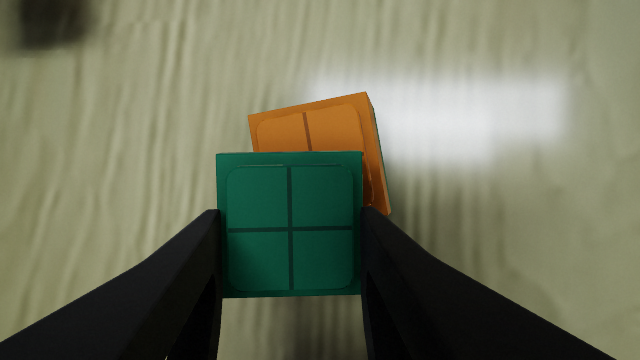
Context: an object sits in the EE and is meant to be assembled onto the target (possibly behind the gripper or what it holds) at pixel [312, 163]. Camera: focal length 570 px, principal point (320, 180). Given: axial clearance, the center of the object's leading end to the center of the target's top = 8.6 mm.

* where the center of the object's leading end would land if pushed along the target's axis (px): (298, 217)

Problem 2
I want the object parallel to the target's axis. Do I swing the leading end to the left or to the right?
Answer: right

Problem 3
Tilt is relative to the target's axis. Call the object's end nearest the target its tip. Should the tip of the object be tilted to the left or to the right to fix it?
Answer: The tip should be tilted to the right.
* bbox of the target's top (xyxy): [252, 99, 375, 225]
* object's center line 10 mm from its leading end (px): (290, 225)
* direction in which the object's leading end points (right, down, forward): [-0.04, -0.07, 1.00]

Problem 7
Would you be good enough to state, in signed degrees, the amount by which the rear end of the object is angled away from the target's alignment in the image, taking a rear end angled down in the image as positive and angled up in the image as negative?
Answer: +6°

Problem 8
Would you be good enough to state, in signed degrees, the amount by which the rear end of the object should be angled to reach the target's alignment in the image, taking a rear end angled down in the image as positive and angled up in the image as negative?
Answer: -6°
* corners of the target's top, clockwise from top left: (252, 120), (356, 99), (375, 207), (269, 225)

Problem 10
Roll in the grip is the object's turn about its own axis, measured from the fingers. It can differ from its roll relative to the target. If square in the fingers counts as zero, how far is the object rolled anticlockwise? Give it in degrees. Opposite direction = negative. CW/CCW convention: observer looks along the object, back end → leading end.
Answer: 0

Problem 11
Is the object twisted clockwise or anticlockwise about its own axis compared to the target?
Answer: clockwise

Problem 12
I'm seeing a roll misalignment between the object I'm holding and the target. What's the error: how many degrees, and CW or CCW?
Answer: 9° CW

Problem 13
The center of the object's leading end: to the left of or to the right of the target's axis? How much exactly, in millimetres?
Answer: 3.6 mm left

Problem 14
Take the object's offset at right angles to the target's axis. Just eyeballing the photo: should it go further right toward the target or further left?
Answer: It should go further right.
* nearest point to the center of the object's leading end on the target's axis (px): (306, 161)
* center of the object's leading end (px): (291, 219)

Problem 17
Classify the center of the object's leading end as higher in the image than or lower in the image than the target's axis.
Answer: lower
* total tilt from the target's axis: 13°
